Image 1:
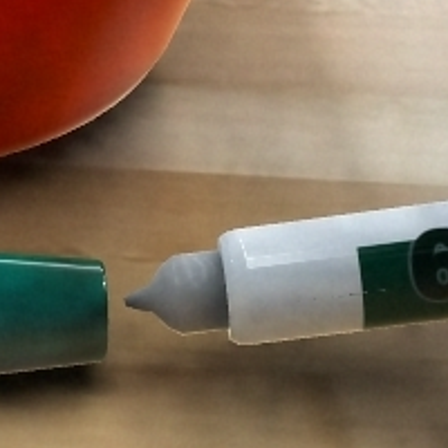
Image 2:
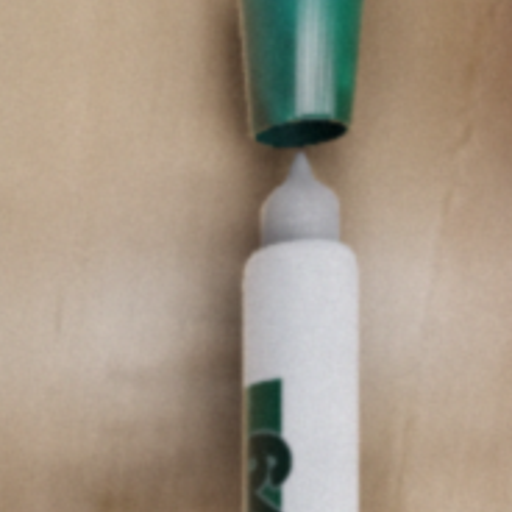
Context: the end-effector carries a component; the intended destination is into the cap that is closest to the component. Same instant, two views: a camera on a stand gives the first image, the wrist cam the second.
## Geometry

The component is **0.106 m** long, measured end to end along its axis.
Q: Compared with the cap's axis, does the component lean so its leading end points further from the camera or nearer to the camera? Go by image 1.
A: further
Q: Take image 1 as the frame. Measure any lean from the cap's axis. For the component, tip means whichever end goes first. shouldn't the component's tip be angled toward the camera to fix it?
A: yes
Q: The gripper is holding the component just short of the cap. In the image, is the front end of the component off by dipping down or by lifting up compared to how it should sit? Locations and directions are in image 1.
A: down
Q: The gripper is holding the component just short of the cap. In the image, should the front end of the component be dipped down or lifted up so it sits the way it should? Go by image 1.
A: up
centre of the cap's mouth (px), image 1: (102, 310)
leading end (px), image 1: (124, 302)
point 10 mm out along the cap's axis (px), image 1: (168, 308)
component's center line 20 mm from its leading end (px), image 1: (257, 285)
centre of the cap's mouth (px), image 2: (300, 134)
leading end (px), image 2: (300, 154)
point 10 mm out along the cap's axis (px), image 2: (300, 205)
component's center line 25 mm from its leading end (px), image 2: (300, 324)
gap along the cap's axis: 3.2 mm
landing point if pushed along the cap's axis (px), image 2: (300, 130)
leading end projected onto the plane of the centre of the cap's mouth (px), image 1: (103, 302)
